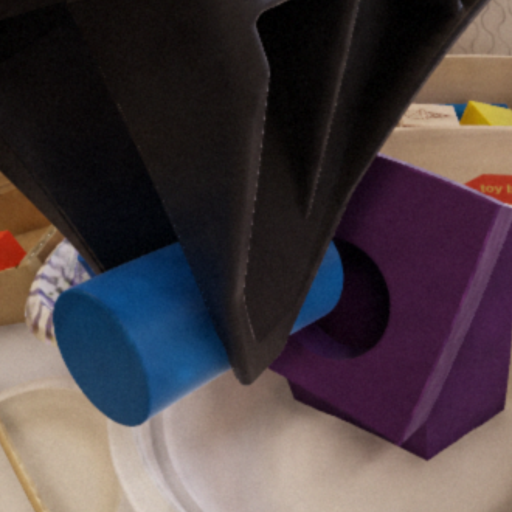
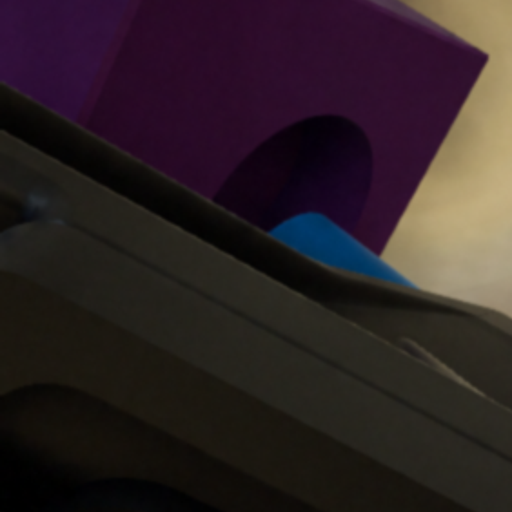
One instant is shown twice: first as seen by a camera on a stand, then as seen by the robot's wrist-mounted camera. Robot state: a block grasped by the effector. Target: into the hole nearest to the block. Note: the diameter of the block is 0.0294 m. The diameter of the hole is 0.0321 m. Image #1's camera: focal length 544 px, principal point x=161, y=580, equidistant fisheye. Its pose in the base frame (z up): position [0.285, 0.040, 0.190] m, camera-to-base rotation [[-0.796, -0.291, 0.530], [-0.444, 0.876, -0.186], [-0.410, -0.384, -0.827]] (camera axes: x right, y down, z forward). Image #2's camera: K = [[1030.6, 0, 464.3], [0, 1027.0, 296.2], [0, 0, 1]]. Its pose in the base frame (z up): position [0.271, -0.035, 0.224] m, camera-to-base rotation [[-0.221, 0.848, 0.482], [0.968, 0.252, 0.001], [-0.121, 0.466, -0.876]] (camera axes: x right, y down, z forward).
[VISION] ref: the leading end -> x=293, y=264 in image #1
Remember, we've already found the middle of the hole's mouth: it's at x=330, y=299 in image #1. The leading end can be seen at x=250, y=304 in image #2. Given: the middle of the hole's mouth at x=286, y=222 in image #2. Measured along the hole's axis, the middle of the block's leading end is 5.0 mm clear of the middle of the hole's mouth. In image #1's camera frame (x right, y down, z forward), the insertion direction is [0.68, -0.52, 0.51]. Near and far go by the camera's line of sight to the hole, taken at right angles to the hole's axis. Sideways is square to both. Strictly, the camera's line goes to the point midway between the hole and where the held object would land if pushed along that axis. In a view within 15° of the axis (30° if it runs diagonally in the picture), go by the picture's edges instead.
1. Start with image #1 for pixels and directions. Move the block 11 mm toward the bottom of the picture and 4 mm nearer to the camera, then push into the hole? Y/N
No. Swing the block's rear end 7 degrees toward the top of the picture and 10 degrees nearer to the camera, pivoting on its leading end. Then make that move, and guide it straight in.
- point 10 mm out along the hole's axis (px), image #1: x=310, y=305
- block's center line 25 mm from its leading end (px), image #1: x=223, y=296
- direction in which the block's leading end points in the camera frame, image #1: [0.74, -0.60, 0.31]
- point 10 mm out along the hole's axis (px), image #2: x=339, y=263
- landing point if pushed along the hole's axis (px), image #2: x=224, y=282
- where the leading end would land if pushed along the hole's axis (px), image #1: x=303, y=262
